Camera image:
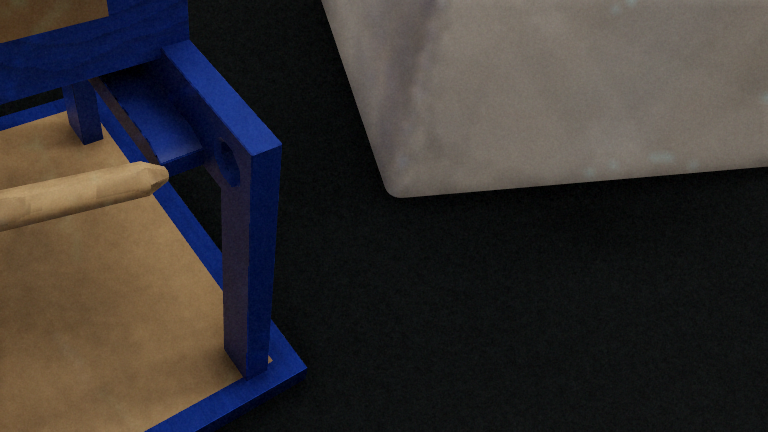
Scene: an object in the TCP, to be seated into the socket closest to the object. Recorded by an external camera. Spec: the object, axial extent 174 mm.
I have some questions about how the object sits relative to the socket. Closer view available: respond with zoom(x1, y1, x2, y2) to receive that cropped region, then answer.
zoom(70, 140, 350, 420)
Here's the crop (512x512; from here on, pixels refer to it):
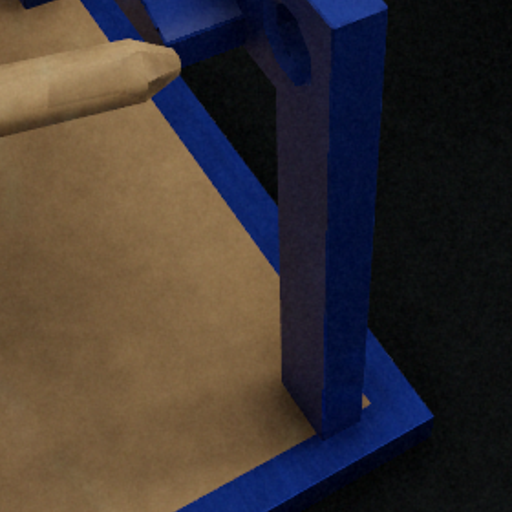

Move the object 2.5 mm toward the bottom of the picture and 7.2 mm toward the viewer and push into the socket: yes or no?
No. Swing the object's tail end 7.5° toward the bottom of the picture and 10.1° away from the viewer, pivoting on its leading end. Then make that move, and slide it straight in.

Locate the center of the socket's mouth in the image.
(287, 40)

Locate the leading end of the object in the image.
(175, 62)

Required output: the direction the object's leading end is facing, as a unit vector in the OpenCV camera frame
[0.73, -0.24, 0.64]

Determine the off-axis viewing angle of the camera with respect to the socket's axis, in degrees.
70.1

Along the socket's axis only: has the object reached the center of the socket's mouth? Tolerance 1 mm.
No

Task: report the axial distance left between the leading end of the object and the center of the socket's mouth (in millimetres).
12.1

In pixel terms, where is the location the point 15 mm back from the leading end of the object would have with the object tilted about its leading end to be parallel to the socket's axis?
(60, 105)

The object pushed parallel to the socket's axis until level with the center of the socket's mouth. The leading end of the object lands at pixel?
(261, 29)
